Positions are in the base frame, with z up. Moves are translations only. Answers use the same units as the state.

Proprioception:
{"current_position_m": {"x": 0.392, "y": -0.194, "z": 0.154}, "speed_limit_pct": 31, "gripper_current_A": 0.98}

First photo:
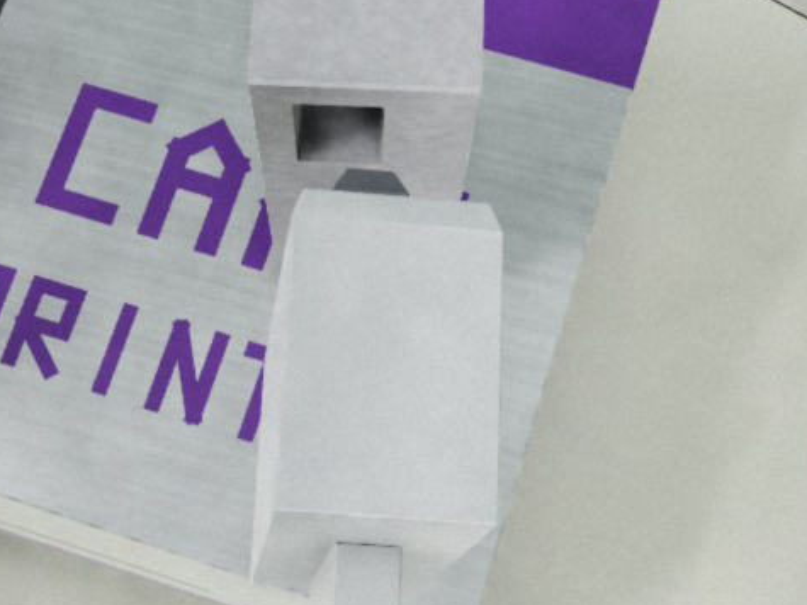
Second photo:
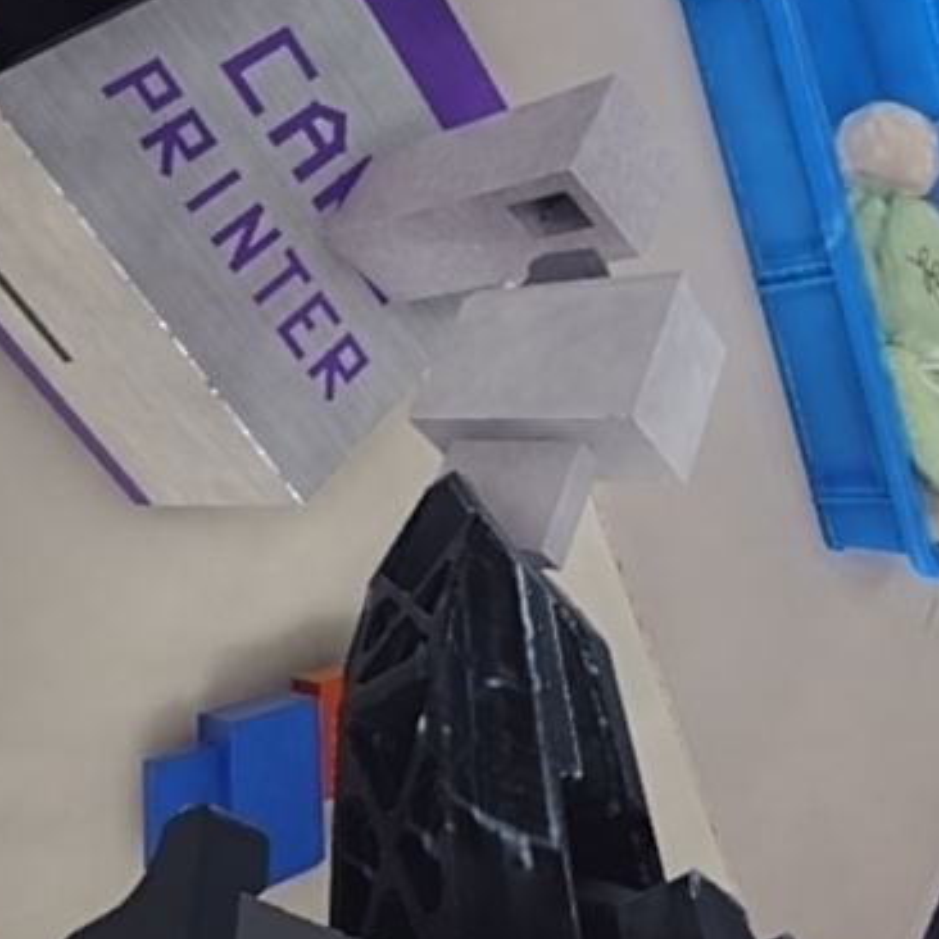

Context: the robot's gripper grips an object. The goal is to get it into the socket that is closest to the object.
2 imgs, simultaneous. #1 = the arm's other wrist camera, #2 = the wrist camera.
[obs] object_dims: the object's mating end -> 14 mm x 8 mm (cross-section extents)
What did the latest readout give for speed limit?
31%
